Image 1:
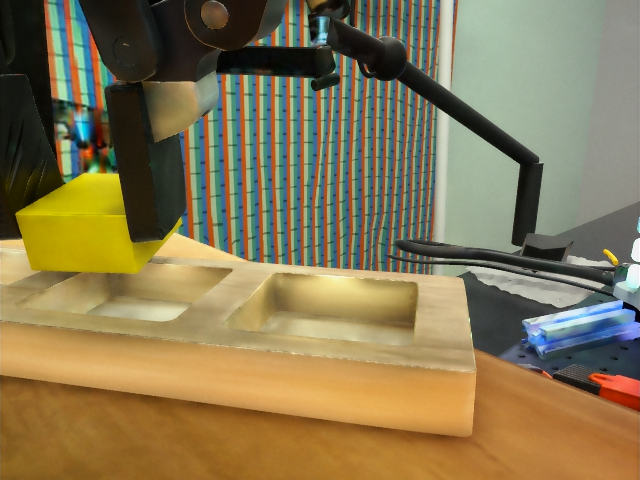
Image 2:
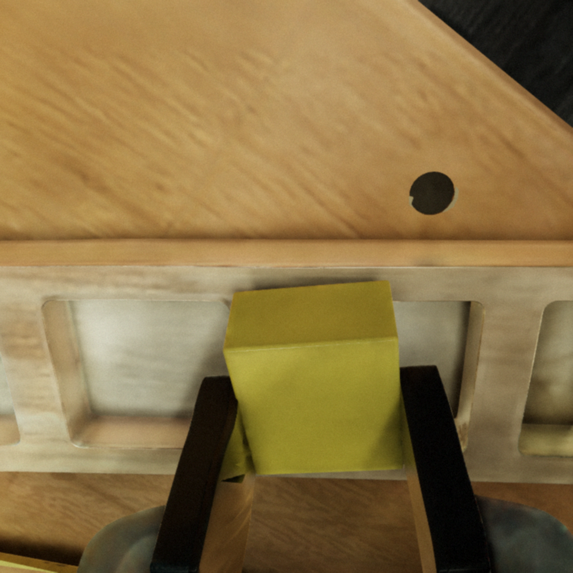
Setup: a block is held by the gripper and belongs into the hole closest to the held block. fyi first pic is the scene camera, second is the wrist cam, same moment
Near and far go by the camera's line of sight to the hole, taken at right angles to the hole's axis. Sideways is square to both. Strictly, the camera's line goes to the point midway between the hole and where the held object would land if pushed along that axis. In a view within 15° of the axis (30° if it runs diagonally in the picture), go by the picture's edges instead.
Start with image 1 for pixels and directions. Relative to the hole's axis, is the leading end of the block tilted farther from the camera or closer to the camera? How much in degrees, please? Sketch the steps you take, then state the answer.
If it were straight, the block would be seen about 76° from end-on
It's seen about 67° from end-on
Its tail end leans 76 - 67 = 9° closer to the camera, so its leading end points farther from the camera
Final answer: farther, 9°
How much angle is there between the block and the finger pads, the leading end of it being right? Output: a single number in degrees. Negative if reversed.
-1
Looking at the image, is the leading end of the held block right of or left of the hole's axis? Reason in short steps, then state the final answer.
Leading end at (113, 245), hole at (134, 286)
Gap along the axis ≈ 6.8 mm
Pushed straight in, it lands at (115, 269)
Its miss has a component of 17.6 px left
Scale that way ≈ 4.03 px/mm
Offset = 17.6 / 4.03 = 4.4 mm
Final answer: left
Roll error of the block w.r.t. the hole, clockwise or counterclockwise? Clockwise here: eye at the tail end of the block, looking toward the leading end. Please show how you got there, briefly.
Across its leading end, its midline runs from (65, 244) to (162, 246)
Matched to the hole, that would run from (68, 242) to (160, 249)
So it's rolled about 6° counterclockwise
Final answer: counterclockwise
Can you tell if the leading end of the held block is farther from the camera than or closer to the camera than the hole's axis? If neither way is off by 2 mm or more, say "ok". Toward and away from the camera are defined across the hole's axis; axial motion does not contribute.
farther
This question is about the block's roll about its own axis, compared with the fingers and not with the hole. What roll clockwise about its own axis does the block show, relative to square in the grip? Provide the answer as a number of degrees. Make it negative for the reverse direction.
0
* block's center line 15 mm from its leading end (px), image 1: (103, 194)
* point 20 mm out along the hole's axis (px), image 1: (128, 208)
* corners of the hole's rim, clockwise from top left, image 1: (8, 306), (109, 260), (235, 269), (170, 322)
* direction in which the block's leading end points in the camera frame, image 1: [0.02, 0.91, 0.41]
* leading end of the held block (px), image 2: (319, 352)
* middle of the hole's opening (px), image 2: (379, 382)
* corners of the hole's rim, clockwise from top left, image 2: (284, 300), (485, 300), (465, 455), (289, 452)
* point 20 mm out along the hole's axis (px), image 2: (389, 444)
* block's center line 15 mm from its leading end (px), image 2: (319, 409)
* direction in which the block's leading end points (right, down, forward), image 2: [0.05, -0.58, 0.81]
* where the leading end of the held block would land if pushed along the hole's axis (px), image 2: (319, 334)
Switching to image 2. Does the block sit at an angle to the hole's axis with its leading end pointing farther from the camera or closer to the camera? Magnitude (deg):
closer, 11°
